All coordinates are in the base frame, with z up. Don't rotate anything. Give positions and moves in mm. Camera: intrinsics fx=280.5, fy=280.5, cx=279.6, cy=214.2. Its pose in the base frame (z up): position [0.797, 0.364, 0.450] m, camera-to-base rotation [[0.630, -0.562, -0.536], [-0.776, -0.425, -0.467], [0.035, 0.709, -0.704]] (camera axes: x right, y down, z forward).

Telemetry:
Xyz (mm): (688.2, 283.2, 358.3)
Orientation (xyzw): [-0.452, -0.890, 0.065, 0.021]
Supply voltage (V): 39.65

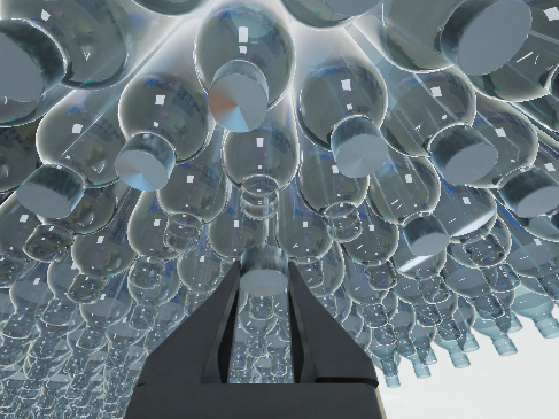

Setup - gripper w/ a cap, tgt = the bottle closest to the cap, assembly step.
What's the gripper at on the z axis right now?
358.3 mm

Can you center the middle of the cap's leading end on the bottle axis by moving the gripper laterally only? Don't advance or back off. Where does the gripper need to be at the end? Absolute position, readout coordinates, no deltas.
(696.3, 293.5, 358.3)

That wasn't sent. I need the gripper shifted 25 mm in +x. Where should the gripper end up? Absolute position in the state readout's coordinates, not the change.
(713.2, 283.2, 358.3)
